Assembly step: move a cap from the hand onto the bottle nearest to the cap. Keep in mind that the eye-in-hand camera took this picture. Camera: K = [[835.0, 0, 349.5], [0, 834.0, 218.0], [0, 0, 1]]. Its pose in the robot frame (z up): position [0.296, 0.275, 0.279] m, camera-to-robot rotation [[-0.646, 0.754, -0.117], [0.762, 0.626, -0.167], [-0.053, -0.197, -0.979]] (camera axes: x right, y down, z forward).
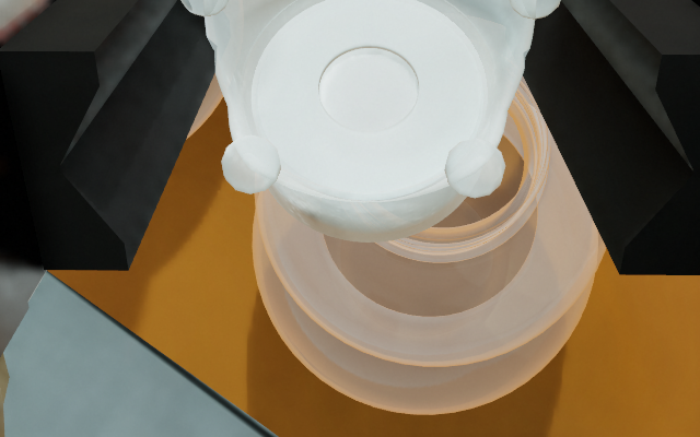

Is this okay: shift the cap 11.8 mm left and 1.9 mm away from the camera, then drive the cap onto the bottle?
Not yet. That move goes the wrong way. Tilt the cap's rear end 10 degrees towards the camera, pivoting on its leading end. Shift the cap 11.8 mm right and 1.9 mm away from the camera. Then slide it straight on.

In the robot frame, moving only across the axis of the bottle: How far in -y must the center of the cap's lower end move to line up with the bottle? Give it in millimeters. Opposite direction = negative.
-8.2

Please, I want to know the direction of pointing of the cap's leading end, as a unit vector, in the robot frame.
[0.14, 0.10, -0.98]

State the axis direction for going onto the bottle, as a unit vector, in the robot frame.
[0.00, 0.00, -1.00]

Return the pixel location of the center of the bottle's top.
[440, 133]

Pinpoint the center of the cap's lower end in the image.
[370, 133]

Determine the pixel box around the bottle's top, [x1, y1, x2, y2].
[333, 35, 549, 238]

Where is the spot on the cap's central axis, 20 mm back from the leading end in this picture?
[367, 69]

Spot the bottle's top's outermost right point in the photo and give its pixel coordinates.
[549, 137]

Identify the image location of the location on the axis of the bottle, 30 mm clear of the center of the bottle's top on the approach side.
[452, 68]

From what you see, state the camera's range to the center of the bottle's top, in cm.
14.4 cm

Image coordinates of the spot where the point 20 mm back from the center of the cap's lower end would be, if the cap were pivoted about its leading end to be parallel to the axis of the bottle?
[366, 91]

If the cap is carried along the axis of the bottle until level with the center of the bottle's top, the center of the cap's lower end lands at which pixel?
[371, 141]
